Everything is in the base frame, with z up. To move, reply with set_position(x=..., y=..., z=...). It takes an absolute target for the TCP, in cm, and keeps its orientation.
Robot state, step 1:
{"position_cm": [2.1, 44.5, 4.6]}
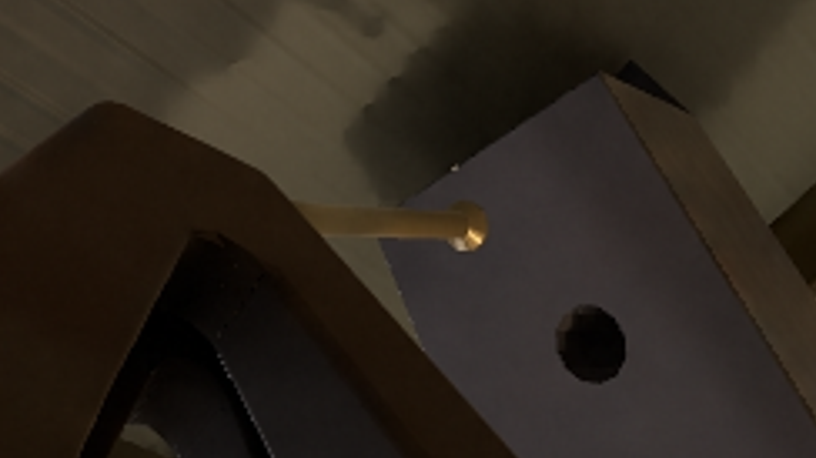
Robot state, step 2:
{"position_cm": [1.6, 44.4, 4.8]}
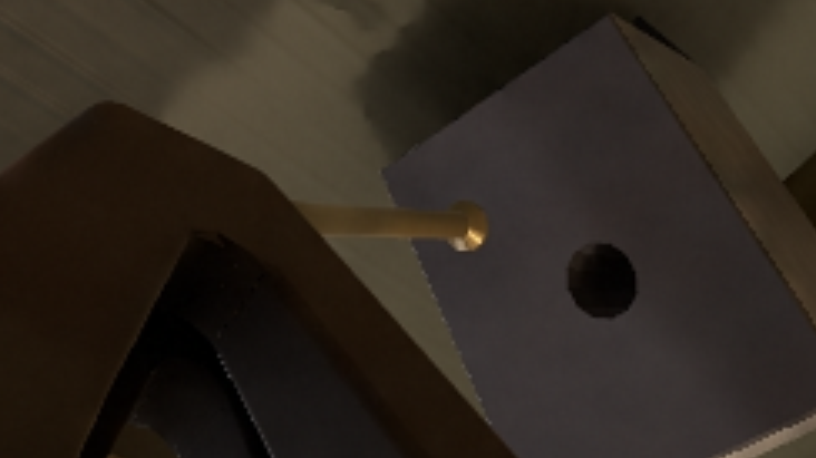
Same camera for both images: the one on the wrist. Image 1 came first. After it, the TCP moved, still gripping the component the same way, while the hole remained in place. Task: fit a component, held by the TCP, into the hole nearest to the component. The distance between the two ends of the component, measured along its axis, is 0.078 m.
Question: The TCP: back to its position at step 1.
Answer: set_position(x=2.1, y=44.5, z=4.6)

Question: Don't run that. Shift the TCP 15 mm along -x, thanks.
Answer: set_position(x=0.1, y=44.4, z=4.8)
